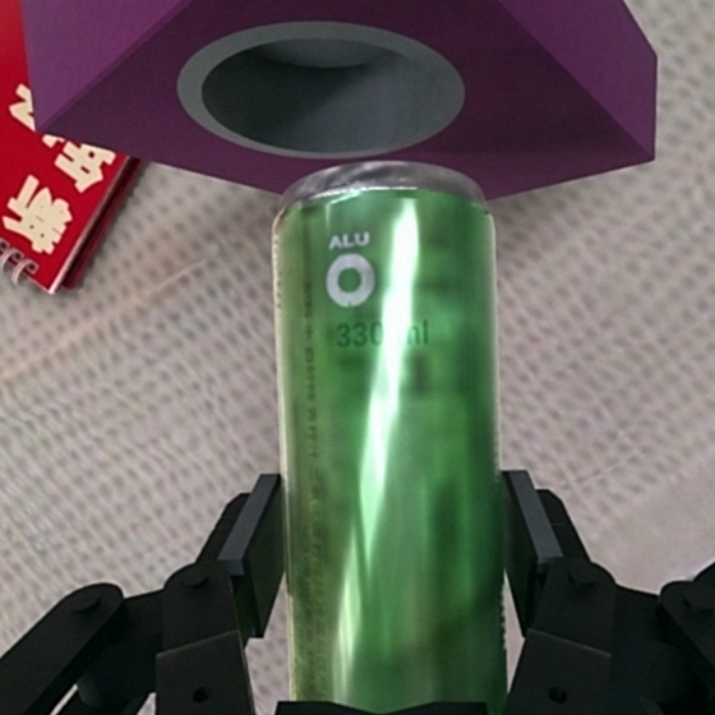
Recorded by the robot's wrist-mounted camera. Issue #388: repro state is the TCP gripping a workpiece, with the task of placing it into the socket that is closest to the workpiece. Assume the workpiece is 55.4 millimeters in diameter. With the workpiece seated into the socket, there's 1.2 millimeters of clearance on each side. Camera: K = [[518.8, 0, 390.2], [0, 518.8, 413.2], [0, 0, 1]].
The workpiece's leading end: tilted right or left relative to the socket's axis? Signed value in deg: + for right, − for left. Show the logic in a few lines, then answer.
Leading end at (382, 204)
50 mm back along its center line: (389, 401)
If it were straight, that would be at (389, 400)
The difference has a component of 1.1 px left
At about 3.84 px/mm, that's 1.1 / 3.84 = 0.3 mm
Its back end leans asin(0.3 / 50) = 0° that way
Final answer: 0

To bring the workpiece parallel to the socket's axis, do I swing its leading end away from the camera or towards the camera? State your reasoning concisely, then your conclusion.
If it were straight, the workpiece would be seen about 75° from end-on
It's seen about 70° from end-on
Its back end leans 75 - 70 = 5° towards the camera, so its leading end points away from the camera
Final answer: Towards

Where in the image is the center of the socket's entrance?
(325, 108)

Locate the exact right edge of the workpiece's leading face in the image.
(481, 202)

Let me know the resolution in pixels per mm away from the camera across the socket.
1.9

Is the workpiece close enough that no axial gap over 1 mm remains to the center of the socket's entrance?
No

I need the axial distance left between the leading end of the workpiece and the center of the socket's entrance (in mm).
23.1 mm

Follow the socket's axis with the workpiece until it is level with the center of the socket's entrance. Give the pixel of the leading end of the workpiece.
(378, 107)

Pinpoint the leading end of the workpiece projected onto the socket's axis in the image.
(330, 205)
